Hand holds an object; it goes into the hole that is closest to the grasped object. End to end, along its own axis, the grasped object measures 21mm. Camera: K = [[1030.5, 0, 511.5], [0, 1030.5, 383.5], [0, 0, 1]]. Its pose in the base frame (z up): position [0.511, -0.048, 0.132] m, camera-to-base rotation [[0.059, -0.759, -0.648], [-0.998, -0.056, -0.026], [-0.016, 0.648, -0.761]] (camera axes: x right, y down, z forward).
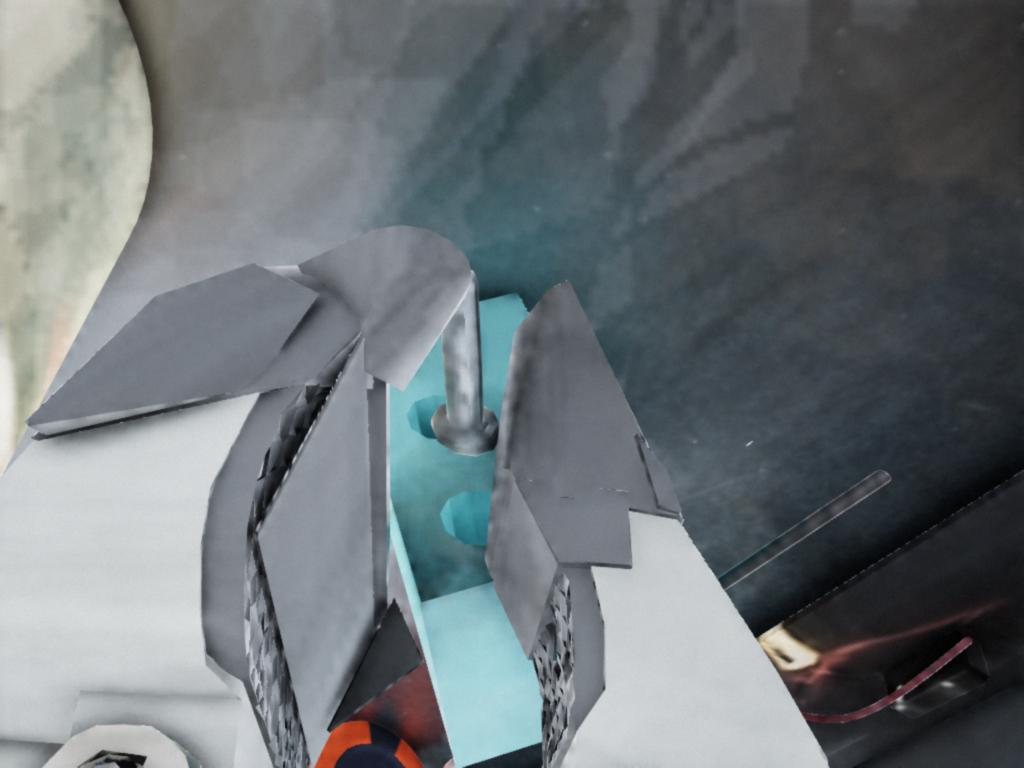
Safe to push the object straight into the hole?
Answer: No. Swing the object's back end 4 degrees left, pivoting on its leading end. Then guide it straight in.

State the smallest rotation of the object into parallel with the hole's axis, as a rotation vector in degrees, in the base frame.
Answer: [0, 1, 4]

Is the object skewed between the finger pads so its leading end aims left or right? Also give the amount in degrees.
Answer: right, 6 degrees

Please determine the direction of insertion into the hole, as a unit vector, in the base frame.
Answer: [-0.99, -0.14, 0.00]

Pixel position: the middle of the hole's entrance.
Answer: (478, 517)

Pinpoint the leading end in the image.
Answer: (466, 433)

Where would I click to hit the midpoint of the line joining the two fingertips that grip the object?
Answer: (471, 329)

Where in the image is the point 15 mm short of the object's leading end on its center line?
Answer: (460, 324)

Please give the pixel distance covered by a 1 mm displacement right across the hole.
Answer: 8.5

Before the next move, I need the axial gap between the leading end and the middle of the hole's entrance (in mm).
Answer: 13.6 mm

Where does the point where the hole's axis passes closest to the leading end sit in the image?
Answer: (466, 432)

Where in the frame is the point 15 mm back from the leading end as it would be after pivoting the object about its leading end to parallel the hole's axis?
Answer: (450, 323)

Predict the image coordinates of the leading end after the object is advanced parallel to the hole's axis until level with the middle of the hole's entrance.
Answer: (479, 517)

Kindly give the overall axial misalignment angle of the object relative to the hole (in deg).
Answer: 4 degrees
